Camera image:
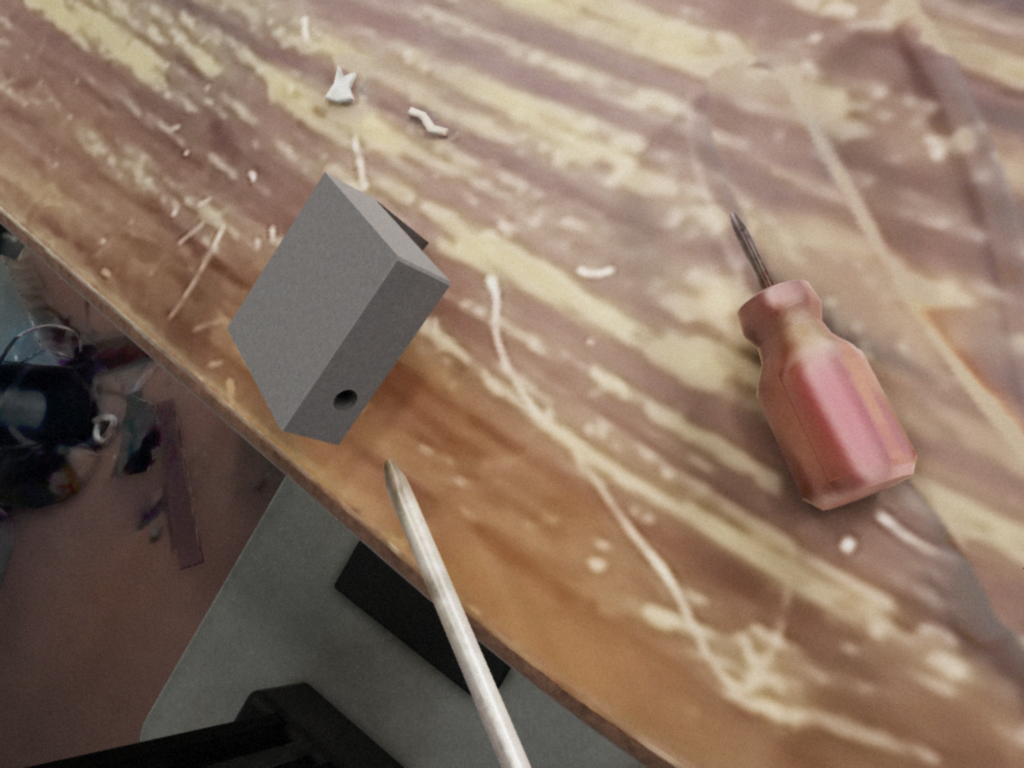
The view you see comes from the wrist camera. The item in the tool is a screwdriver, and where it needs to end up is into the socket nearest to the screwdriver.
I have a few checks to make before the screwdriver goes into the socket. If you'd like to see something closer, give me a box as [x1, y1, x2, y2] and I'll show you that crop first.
[260, 330, 520, 590]
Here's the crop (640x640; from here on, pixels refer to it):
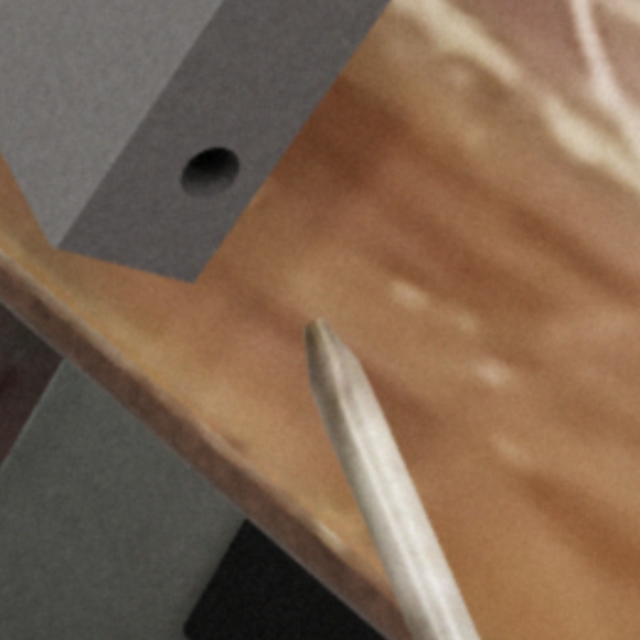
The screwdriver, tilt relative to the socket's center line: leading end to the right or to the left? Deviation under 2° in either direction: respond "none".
right
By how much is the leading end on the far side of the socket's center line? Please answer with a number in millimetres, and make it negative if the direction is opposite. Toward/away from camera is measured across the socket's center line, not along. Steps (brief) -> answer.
Leading end at (312, 322), socket at (210, 173)
Gap along the axis ≈ 20.2 mm
Pushed straight in, it lands at (223, 182)
Its miss has a component of 15.1 px further from the camera
Scale that way ≈ 7.96 px/mm
Offset = 15.1 / 7.96 = 1.9 mm
Answer: +1.9
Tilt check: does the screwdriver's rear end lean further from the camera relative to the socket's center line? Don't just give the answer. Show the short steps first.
If it were straight, the screwdriver would be seen about 49° from end-on
It's seen about 66° from end-on
Its rear end leans 66 - 49 = 17° further from the camera, so its leading end points nearer to the camera
Answer: yes
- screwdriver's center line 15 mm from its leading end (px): (377, 477)
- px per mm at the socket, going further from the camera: 8.0
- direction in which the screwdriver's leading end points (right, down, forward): [-0.42, -0.80, 0.43]
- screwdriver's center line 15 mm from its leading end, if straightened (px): (388, 441)
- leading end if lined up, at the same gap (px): (299, 313)
